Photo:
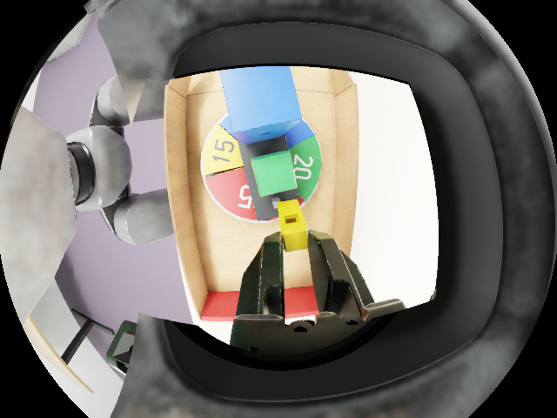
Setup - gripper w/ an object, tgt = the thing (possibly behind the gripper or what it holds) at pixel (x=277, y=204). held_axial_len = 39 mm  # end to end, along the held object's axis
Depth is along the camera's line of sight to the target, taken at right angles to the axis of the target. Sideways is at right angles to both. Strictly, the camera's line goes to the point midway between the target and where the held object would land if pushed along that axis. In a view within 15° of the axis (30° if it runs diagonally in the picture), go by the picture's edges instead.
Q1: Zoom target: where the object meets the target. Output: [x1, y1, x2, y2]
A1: [240, 160, 340, 260]
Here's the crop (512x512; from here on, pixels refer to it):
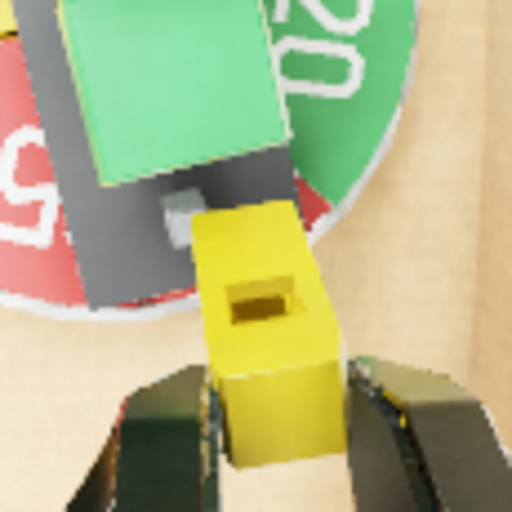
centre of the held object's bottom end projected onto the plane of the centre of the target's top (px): (224,213)
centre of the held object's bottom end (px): (247,253)
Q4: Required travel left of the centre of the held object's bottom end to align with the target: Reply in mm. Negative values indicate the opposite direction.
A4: 5.7
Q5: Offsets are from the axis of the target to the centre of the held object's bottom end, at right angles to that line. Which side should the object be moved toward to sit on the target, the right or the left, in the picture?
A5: left
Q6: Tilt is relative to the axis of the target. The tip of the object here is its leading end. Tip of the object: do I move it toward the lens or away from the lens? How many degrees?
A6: Away from the lens, 7.6°
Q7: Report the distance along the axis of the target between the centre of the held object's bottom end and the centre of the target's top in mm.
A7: Can't tell exactly from this far: about 18 to 34 mm. A closer look would help.
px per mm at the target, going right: 6.3
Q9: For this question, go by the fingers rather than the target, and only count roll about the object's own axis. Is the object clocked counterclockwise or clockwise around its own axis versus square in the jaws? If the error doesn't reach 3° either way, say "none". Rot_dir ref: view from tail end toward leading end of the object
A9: counterclockwise
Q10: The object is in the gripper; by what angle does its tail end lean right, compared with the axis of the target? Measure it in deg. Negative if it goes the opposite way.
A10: -7.0
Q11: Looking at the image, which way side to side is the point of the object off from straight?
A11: Right
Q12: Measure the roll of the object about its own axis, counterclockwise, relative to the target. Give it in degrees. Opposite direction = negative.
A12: -3.2
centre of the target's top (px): (191,227)
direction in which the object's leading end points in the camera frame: [-0.06, -0.43, 0.90]
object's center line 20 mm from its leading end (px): (265,326)
